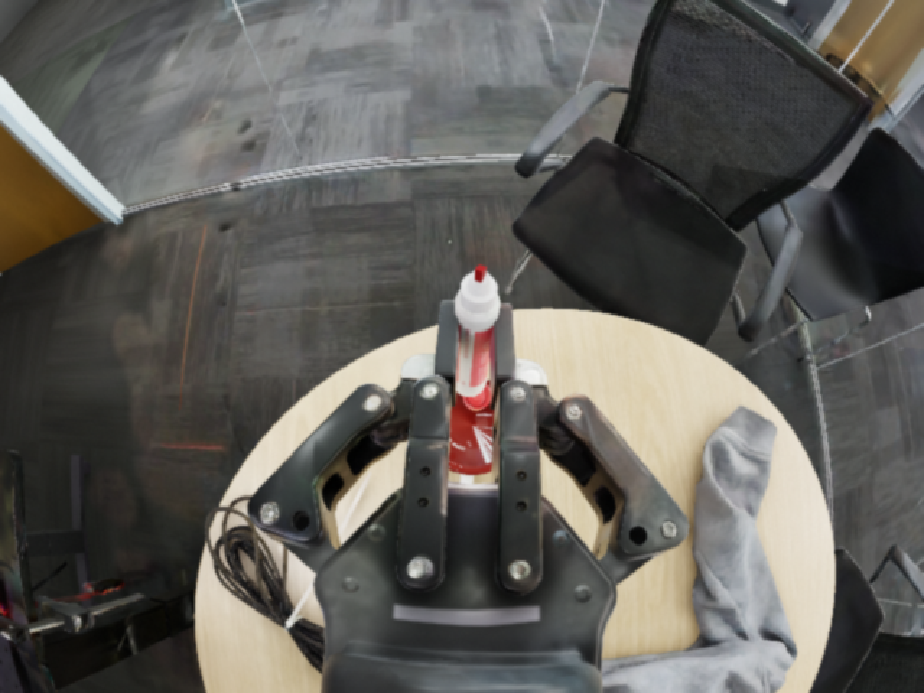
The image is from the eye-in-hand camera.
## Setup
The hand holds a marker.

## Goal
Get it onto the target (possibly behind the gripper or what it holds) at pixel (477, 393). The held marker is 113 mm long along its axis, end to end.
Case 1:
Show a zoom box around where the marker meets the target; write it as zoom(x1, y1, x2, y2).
zoom(380, 330, 530, 480)
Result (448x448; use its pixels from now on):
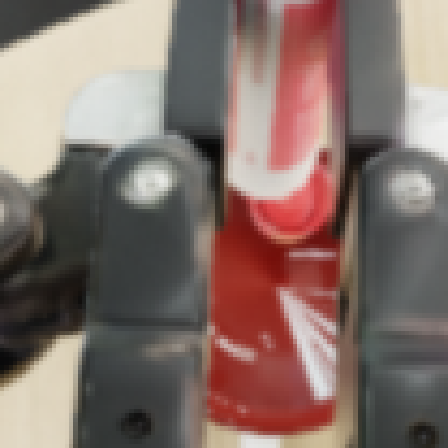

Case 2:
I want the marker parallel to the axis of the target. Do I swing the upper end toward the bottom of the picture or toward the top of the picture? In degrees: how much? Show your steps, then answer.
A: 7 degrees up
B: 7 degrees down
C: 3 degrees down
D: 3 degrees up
Bottom at (267, 155)
50 mm back along its center line: (278, 45)
If it were straight, that would be at (276, 85)
The difference has a component of 40.4 px toward the top of the picture
At about 6.47 px/mm, that's 40.4 / 6.47 = 6.2 mm
Its upper end leans asin(6.2 / 50) = 7° that way, so its bottom points toward the bottom of the picture
=> B

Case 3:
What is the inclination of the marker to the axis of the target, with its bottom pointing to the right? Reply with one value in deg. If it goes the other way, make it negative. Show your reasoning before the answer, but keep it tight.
Bottom at (267, 155)
50 mm back along its center line: (278, 45)
If it were straight, that would be at (276, 85)
The difference has a component of 2.7 px to the right
At about 6.66 px/mm, that's 2.7 / 6.66 = 0.4 mm
Its upper end leans asin(0.4 / 50) = 0° that way
=> 0
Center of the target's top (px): (291, 189)
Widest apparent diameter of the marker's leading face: 97 px
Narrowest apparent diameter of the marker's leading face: 91 px
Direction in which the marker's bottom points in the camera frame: [-0.02, 0.41, 0.91]
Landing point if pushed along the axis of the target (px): (262, 190)
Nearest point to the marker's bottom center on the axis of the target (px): (300, 154)
